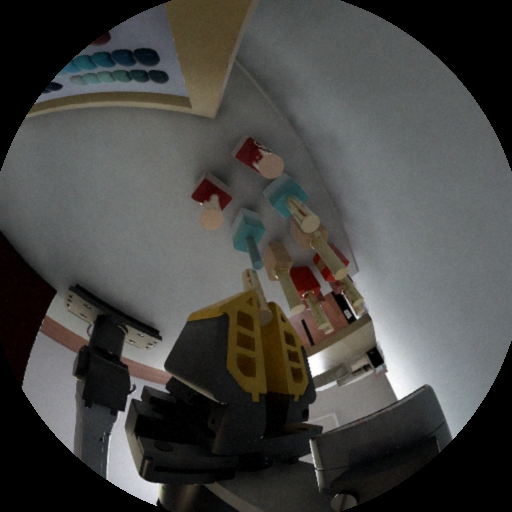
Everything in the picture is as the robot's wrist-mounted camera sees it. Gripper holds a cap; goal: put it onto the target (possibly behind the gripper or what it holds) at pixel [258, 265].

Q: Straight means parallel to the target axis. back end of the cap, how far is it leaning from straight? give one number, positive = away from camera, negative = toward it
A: -8°
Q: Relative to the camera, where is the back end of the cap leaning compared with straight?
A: Toward the camera
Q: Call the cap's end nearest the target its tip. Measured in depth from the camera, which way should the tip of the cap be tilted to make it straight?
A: Toward the camera
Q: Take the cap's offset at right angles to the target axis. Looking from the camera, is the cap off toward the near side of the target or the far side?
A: Far side
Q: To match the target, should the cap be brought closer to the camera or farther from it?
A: Closer
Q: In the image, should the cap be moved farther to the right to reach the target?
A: Yes
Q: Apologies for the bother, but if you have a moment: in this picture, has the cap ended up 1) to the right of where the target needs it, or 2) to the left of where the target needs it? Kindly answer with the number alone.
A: 2
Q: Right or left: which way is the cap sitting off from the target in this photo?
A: left
